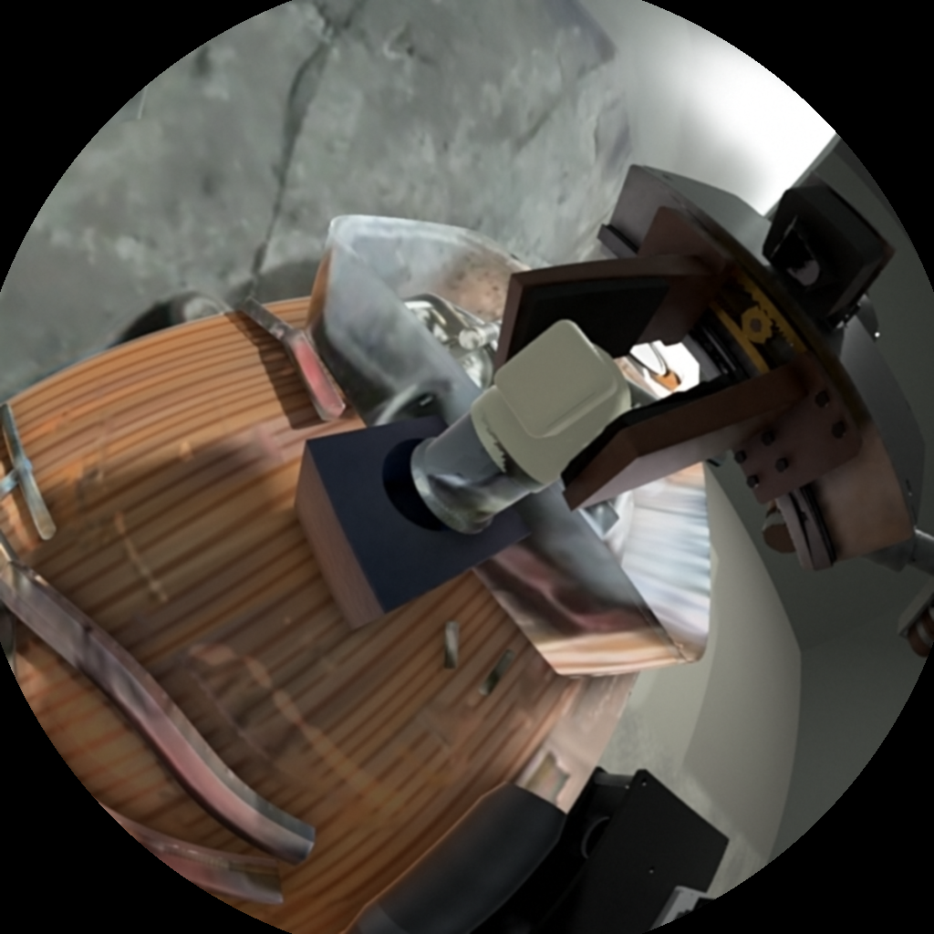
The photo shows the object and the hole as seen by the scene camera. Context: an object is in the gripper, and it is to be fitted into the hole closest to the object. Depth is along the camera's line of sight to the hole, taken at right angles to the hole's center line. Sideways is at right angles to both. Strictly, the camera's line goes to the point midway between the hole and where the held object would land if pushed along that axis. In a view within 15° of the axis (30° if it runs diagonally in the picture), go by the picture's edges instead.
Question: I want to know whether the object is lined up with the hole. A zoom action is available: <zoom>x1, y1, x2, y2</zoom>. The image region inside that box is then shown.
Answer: <zoom>270, 340, 600, 670</zoom>
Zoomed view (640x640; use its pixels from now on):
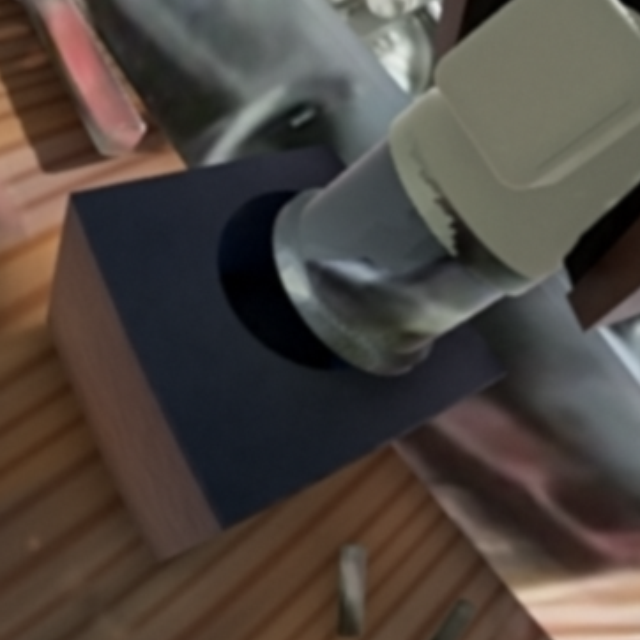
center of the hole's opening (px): [315, 274]
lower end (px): [353, 282]
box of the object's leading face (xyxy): [274, 198, 422, 374]
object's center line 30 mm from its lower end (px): [561, 129]
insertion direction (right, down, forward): [-0.49, 0.51, 0.71]
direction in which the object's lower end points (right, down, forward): [-0.71, 0.53, 0.47]
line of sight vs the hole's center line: 39°
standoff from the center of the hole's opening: 4.9 mm
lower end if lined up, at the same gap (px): [332, 254]
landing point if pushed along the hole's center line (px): [335, 301]
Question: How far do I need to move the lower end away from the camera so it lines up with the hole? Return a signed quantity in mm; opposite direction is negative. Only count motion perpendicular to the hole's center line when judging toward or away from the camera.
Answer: 0.9
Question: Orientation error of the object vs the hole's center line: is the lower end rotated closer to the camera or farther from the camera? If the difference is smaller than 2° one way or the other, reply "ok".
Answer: closer
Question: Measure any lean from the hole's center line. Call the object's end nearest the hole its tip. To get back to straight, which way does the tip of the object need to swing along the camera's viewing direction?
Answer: Away from the camera
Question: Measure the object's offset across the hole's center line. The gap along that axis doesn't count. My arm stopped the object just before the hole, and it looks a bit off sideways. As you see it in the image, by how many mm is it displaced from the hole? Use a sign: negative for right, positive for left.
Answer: -4.1 mm
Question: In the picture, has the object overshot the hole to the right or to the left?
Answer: It has overshot to the right.
